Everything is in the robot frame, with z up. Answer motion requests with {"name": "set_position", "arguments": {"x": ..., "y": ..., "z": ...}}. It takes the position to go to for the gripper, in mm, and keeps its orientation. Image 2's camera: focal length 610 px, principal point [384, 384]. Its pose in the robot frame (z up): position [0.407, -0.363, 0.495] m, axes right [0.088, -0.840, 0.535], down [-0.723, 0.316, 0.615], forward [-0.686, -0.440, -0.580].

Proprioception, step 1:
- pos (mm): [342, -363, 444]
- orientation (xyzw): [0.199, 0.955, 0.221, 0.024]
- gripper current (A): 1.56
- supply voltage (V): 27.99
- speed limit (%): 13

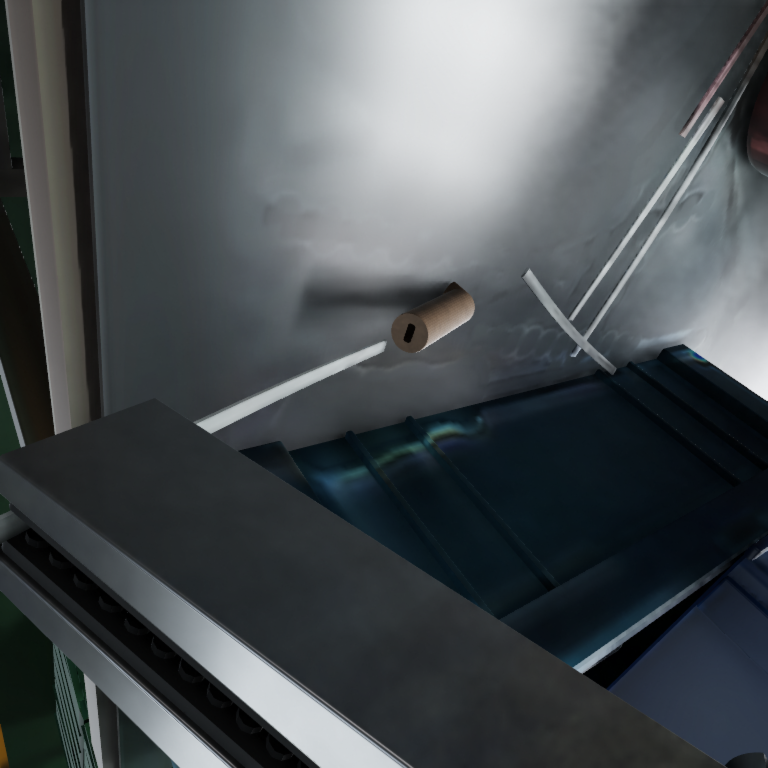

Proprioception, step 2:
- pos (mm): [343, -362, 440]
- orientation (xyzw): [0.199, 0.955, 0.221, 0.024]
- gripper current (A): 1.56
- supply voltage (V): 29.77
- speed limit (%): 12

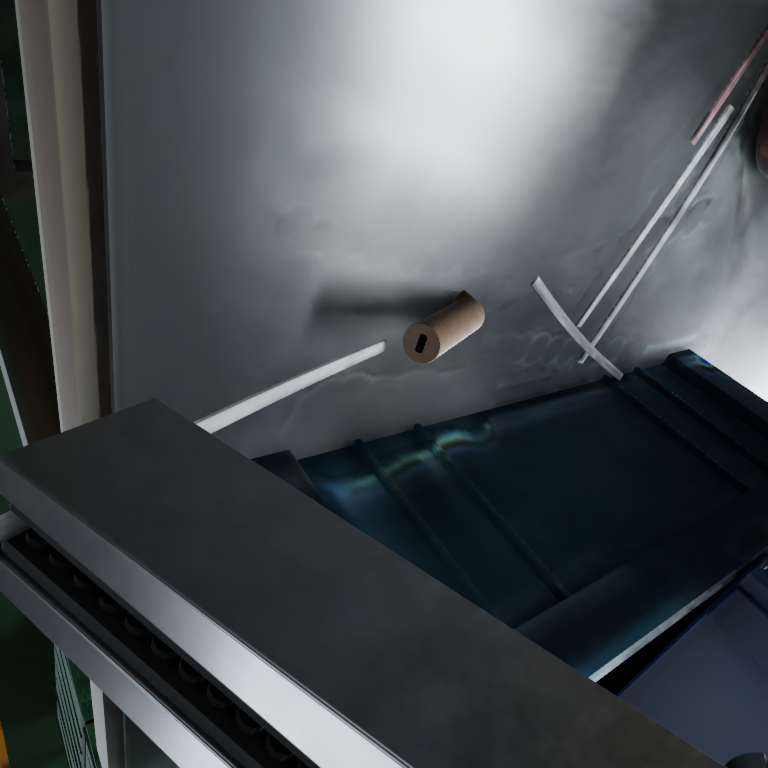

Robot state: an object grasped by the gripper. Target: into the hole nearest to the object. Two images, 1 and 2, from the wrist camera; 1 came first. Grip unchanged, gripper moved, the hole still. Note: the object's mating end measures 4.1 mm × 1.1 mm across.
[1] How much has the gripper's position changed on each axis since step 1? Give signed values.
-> [1, 1, -4]

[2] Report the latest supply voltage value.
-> 29.77 V
